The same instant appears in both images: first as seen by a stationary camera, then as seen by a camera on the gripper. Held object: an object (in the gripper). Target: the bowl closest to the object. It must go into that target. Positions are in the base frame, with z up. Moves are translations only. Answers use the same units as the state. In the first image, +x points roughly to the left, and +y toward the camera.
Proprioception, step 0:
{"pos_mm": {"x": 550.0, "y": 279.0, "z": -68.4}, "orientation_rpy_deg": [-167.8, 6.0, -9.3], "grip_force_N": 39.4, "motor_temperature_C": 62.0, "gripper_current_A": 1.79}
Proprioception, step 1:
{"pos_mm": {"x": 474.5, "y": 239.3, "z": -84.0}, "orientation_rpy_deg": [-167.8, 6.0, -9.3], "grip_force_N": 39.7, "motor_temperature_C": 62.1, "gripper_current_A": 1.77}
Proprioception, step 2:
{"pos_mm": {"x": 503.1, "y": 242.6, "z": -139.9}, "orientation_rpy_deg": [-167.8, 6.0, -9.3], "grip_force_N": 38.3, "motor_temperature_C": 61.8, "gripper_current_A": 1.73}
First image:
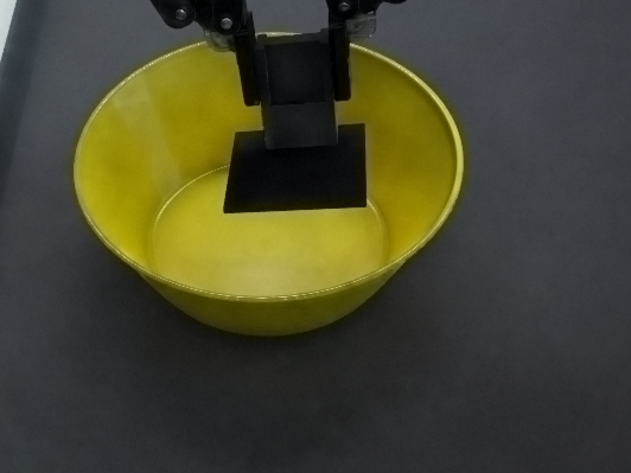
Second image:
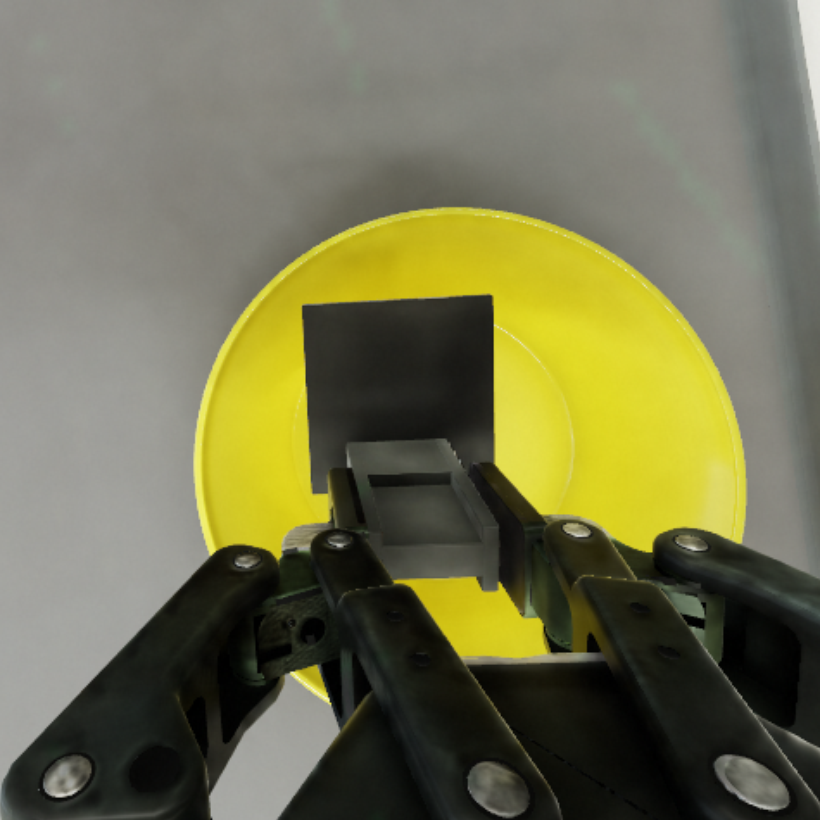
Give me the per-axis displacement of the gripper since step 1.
{"x": 28.6, "y": 3.3, "z": -55.9}
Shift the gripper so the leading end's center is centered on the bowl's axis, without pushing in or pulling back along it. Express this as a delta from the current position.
{"x": 12.5, "y": -30.2, "z": 0.0}
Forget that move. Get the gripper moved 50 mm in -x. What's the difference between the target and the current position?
{"x": -50.0, "y": 0.0, "z": 0.0}
